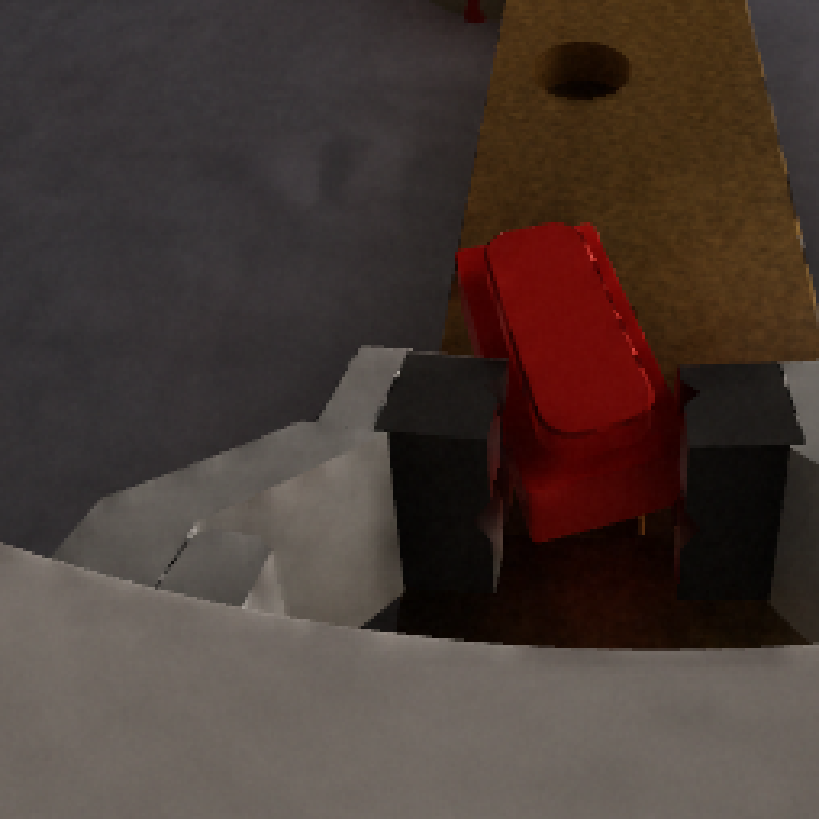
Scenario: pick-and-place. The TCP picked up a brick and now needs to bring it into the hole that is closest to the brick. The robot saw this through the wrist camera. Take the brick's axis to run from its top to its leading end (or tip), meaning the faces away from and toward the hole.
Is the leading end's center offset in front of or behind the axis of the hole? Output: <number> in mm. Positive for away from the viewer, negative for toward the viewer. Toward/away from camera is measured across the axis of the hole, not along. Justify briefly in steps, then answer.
Leading end at (566, 400), hole at (564, 412)
Gap along the axis ≈ 8.2 mm
Pushed straight in, it lands at (568, 440)
Its miss has a component of 27.8 px toward the viewer
Scale that way ≈ 7.1 px/mm
Offset = 27.8 / 7.1 = 3.9 mm
=> -3.9

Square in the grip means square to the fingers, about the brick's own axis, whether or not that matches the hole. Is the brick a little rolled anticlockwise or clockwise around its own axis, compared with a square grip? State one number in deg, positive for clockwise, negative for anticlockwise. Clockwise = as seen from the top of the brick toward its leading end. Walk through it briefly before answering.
Across its leading end, its midline runs from (492, 417) to (638, 381)
Square in the fingers, that would run from (490, 396) to (642, 401)
So it's rolled about 20° anticlockwise
=> -20

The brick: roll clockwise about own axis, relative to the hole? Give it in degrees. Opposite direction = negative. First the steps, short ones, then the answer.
Across its leading end, its midline runs from (492, 417) to (638, 381)
Matched to the hole, that would run from (490, 397) to (642, 400)
So it's rolled about 19° anticlockwise
=> -19

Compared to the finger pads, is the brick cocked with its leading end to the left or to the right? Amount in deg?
0 deg

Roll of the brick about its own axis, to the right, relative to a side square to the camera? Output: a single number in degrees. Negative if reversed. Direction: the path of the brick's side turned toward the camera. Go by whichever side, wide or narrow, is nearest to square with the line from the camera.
14

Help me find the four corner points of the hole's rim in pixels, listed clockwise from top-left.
(500, 305), (638, 307), (644, 538), (474, 534)

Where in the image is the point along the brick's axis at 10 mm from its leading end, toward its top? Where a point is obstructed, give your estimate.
(563, 343)
